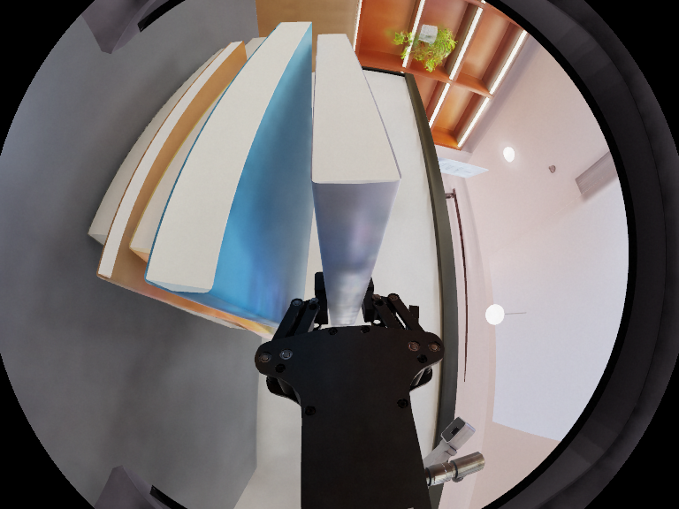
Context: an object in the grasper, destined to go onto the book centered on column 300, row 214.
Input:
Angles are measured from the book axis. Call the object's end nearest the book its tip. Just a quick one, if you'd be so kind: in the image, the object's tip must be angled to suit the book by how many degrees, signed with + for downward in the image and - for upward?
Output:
-7°
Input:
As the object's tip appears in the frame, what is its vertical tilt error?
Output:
Tip tilted down
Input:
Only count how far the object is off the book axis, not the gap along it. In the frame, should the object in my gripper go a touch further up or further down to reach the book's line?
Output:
down
